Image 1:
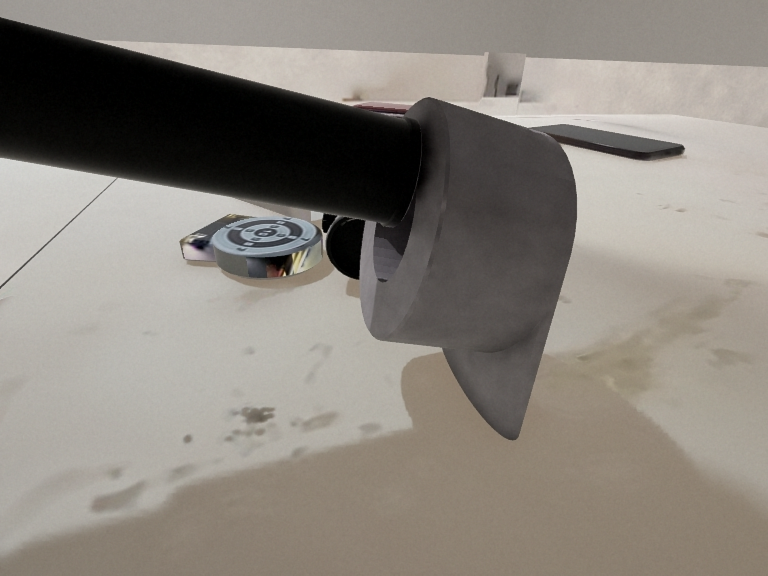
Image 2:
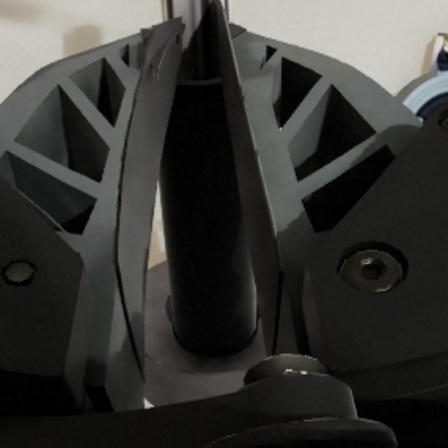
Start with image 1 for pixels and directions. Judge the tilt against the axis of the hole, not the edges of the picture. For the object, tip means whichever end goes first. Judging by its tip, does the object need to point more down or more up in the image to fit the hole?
down
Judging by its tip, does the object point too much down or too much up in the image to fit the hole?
up
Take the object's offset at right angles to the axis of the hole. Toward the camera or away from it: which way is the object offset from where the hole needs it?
Toward
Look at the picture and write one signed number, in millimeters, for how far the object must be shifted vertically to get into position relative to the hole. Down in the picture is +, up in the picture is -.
+11 mm
